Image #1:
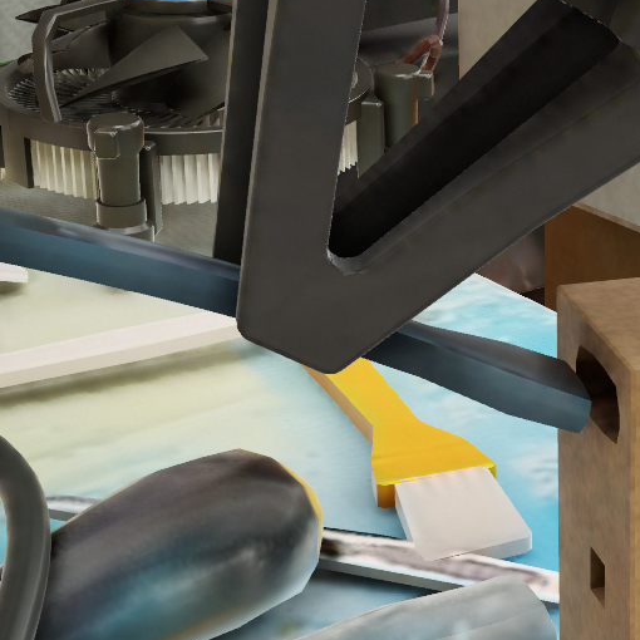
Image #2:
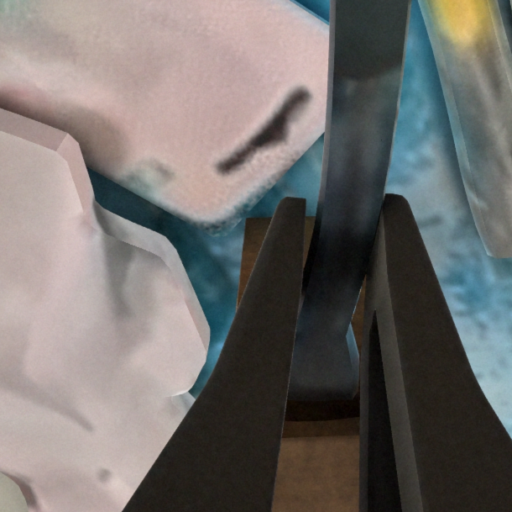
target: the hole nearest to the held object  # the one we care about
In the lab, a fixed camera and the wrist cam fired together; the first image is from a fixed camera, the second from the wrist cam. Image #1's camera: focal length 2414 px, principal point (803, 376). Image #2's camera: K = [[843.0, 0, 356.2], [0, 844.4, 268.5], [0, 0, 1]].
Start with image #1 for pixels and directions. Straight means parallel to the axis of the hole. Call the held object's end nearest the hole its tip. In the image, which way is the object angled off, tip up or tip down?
Tip down

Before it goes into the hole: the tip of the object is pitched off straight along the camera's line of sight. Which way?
Away from the lens
